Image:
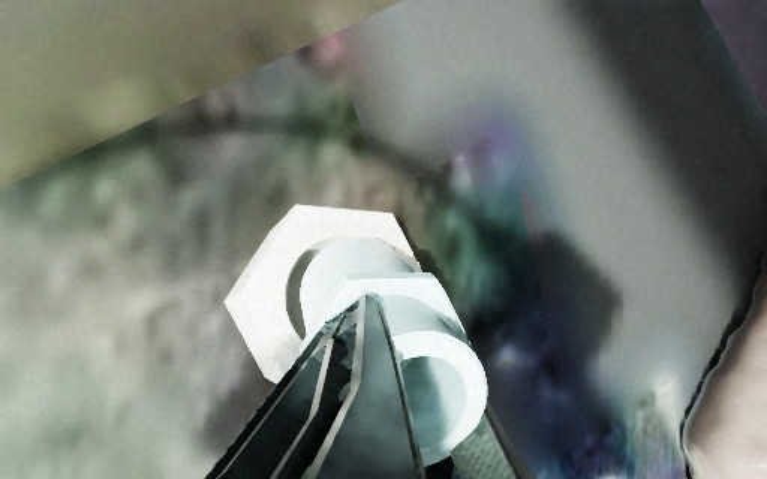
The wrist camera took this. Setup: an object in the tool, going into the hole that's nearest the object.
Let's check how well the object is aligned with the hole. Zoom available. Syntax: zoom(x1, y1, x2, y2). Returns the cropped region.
zoom(180, 100, 540, 460)
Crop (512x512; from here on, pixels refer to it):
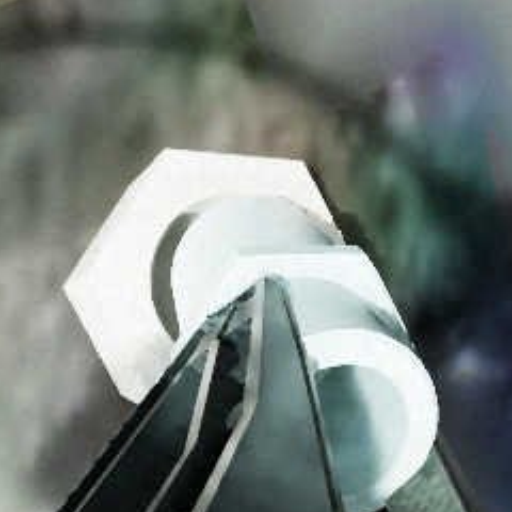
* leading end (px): [251, 272]
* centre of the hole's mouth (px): [236, 279]
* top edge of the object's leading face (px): [240, 196]
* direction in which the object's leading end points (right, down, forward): [-0.22, -0.21, 0.95]
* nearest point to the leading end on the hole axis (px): [249, 276]
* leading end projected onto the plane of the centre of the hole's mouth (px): [237, 275]
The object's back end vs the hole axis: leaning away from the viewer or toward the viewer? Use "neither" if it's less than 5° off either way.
toward
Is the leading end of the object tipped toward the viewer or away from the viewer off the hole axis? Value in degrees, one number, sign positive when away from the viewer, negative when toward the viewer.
12.8
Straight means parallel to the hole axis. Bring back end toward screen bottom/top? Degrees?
Toward screen top, 19.4°
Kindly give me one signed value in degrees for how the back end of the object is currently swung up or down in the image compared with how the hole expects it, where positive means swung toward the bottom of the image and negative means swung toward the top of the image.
+19.4°
